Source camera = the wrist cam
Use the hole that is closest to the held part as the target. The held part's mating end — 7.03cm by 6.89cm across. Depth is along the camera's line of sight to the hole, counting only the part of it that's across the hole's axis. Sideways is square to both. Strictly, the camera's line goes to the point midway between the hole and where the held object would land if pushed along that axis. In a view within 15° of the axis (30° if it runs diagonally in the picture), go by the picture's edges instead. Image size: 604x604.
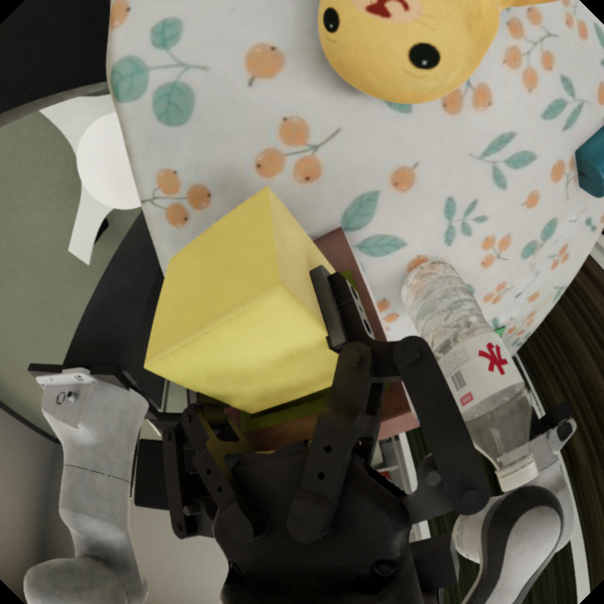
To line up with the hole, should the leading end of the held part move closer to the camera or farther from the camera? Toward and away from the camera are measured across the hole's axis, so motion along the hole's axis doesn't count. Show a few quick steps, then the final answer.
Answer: Leading end at x=296, y=341, hole at x=298, y=347
Gap along the axis ≈ 10.7 mm
Pushed straight in, it lands at x=304, y=349
Its miss has a component of 5.7 px closer to the camera
Scale that way ≈ 1.25 px/mm
Offset = 5.7 / 1.25 = 4.6 mm
Answer: farther
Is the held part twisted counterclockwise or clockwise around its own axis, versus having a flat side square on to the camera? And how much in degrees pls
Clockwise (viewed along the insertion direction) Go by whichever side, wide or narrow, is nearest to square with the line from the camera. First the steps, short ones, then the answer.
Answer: Across its leading end, its midline runs from x=249, y=362 to x=350, y=315
Square to the camera, that would run from x=259, y=389 to x=331, y=293
So it's rolled about 36° clockwise
Answer: 36 degrees clockwise
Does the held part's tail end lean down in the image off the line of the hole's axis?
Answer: yes
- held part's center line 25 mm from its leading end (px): x=269, y=321
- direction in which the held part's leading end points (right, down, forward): [0.53, 0.51, 0.68]
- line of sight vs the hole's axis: 41 degrees
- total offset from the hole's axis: 4.8 mm
